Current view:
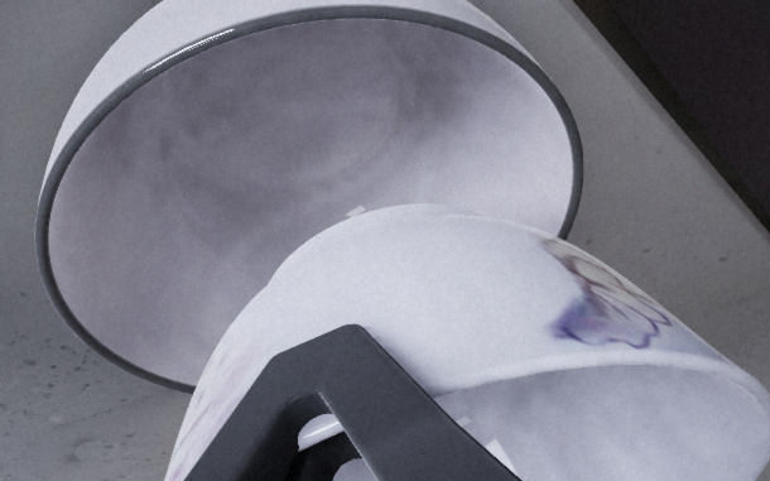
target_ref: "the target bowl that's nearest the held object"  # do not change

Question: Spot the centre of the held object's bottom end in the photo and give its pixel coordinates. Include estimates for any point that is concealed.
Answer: (390, 295)

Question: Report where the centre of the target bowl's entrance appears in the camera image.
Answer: (329, 248)

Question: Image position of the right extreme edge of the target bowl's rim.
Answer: (577, 178)

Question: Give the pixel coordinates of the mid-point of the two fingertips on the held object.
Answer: (325, 355)

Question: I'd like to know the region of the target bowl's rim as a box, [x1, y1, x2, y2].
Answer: [47, 23, 575, 396]

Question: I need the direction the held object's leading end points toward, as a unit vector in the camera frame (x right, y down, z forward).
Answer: [-0.25, -0.73, 0.63]

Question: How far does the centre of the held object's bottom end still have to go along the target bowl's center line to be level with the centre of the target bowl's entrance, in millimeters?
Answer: 1 mm

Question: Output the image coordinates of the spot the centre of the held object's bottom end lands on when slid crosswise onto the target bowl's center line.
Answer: (330, 253)

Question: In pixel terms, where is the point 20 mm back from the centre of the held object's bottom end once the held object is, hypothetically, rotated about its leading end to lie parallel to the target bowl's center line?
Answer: (413, 368)

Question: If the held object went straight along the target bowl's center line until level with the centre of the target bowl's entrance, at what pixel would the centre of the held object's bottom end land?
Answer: (389, 290)

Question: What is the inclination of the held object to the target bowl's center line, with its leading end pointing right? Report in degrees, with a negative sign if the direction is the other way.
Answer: 0

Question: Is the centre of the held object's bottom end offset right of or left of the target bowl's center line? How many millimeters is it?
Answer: right, 10 mm

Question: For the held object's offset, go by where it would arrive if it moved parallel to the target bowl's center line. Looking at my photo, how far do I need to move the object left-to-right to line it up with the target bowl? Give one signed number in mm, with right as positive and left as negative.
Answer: -10 mm

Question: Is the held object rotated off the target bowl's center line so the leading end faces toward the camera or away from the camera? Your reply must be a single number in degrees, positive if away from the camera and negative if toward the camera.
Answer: -1

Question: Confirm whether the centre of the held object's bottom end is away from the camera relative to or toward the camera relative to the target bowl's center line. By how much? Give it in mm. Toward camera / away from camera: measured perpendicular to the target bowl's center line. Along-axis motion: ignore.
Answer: away, 19 mm
